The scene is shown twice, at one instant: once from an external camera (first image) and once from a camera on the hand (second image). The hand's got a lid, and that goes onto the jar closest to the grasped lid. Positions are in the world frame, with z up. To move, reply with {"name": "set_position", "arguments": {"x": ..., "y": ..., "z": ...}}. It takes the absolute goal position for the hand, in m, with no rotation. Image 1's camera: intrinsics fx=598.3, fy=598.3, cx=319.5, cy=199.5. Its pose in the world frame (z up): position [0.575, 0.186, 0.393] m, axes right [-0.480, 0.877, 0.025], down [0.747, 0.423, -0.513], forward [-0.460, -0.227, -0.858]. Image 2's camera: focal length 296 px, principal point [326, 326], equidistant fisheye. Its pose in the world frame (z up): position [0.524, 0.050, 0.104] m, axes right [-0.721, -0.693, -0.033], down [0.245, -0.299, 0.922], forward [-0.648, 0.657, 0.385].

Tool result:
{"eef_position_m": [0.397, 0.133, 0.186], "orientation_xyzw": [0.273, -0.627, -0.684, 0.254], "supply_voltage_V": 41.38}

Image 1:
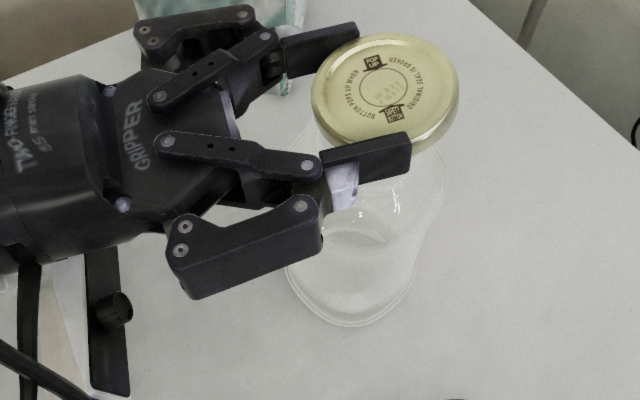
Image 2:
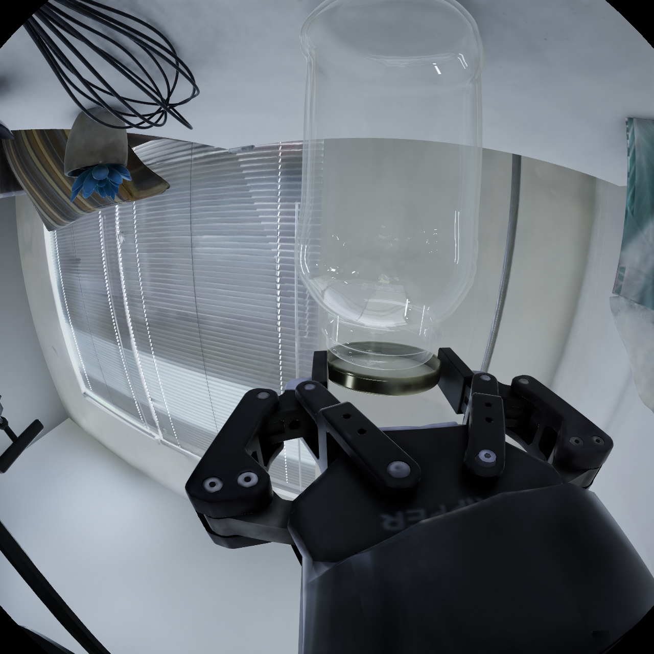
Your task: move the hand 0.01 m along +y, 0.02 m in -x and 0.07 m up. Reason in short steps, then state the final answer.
Now at [0.397, 0.133, 0.186]
Move by [-0.020, 0.010, 0.070]
x: 0.397 - 0.020 = 0.377
y: 0.133 + 0.010 = 0.143
z: 0.186 + 0.070 = 0.256
Final answer: {"name": "set_position", "arguments": {"x": 0.377, "y": 0.143, "z": 0.256}}

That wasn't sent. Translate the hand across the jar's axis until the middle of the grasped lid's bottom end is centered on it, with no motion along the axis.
{"name": "set_position", "arguments": {"x": 0.405, "y": 0.131, "z": 0.186}}
